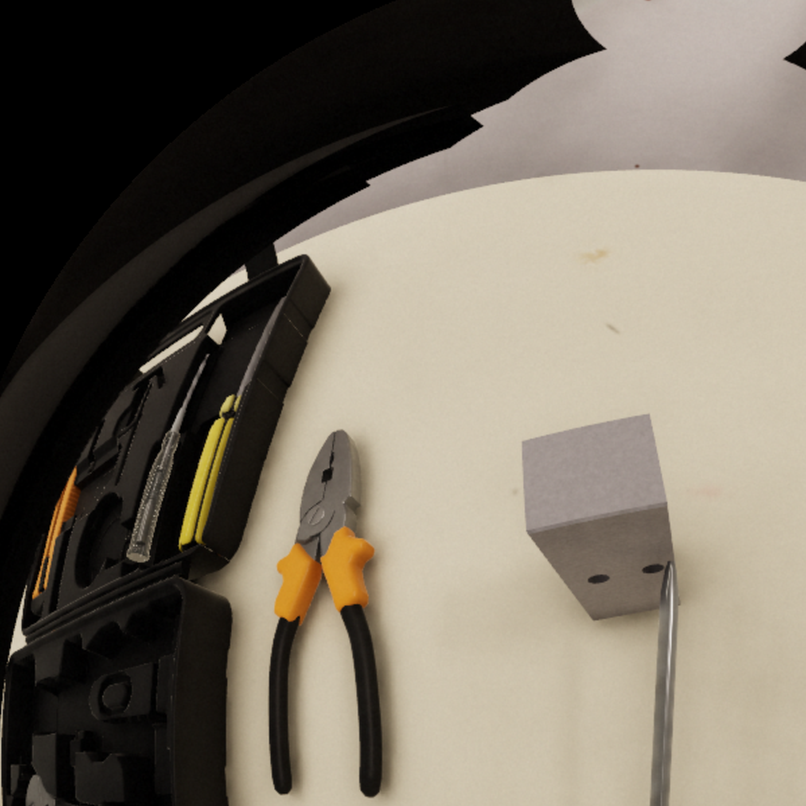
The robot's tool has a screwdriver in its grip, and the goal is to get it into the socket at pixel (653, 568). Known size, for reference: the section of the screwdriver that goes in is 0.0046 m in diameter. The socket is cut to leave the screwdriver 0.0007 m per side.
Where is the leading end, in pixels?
(671, 561)

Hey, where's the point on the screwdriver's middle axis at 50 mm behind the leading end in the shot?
(661, 770)

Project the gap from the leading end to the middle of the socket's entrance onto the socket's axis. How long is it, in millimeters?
2.5 mm

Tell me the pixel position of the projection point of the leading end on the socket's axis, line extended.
(654, 577)

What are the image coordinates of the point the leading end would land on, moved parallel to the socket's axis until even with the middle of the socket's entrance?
(669, 552)

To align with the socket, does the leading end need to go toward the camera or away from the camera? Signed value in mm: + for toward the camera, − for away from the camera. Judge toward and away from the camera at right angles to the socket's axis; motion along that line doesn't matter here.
-8.8

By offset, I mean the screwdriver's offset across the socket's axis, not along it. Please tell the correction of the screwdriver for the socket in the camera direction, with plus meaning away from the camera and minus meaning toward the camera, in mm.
+8.8 mm

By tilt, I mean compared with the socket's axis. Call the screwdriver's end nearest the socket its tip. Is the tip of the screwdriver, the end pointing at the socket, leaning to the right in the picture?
Yes

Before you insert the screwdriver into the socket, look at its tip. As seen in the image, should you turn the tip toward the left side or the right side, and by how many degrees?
The left side, 12 degrees

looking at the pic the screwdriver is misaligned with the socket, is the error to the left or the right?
to the right

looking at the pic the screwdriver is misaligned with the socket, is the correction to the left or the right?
to the left

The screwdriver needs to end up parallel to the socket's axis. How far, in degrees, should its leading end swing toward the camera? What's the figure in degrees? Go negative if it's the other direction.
-6

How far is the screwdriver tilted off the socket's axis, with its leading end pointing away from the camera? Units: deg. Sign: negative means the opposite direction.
-6

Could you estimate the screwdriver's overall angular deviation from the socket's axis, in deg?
13°
